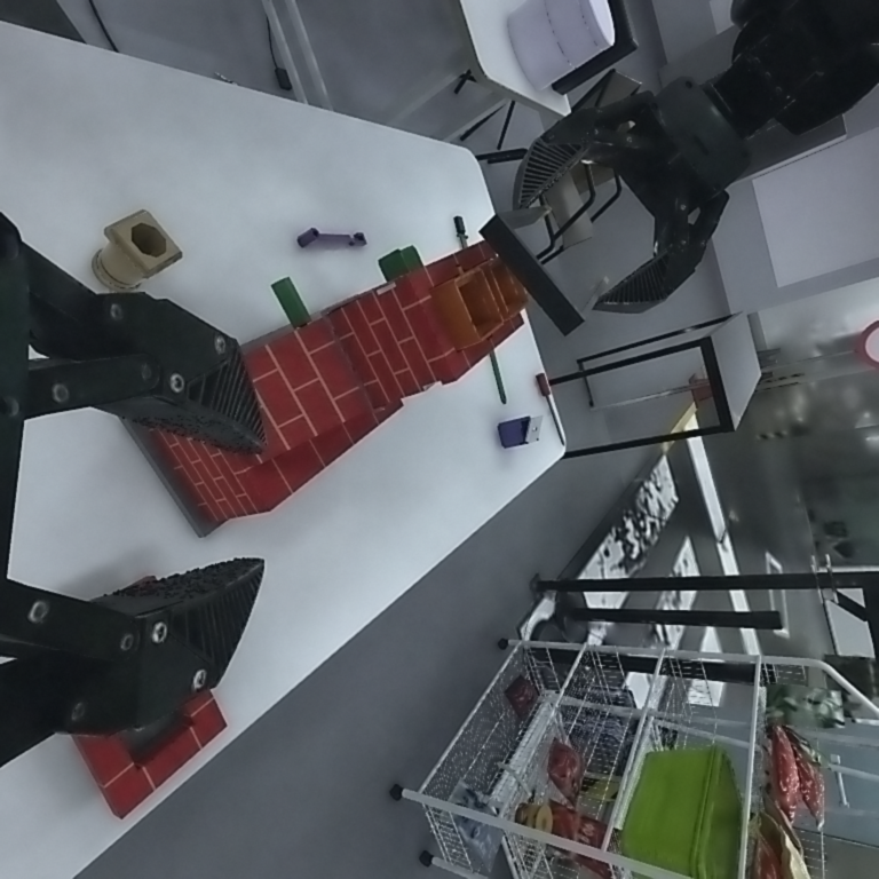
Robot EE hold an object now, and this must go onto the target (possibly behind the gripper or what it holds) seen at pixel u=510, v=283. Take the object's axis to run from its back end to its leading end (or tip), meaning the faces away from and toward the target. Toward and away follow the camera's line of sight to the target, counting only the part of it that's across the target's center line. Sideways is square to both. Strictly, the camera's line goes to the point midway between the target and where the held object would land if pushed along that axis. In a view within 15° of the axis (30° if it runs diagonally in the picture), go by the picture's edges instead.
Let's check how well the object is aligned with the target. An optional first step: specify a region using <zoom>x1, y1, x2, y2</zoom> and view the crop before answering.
<zoom>370, 150, 630, 410</zoom>
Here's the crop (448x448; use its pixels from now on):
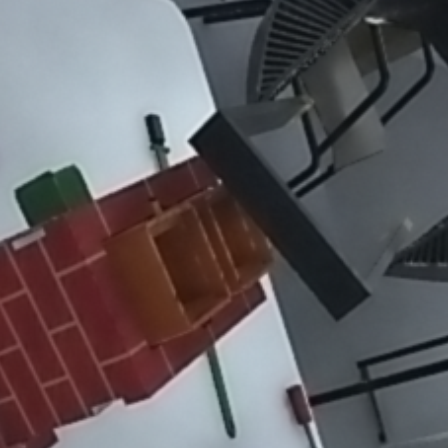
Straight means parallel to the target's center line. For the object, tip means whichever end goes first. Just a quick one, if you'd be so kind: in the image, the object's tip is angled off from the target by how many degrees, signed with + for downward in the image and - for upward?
+18.9°
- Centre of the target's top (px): (242, 230)
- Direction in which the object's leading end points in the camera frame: [-0.67, 0.52, 0.53]
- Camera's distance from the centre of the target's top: 40.0 cm
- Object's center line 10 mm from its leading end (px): (327, 184)
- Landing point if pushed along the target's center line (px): (241, 230)
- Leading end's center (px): (307, 201)
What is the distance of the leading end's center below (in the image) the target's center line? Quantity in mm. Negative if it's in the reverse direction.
-0.4
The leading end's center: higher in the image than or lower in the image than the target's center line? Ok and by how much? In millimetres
Higher, 0.4 mm
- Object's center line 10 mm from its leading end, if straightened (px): (330, 192)
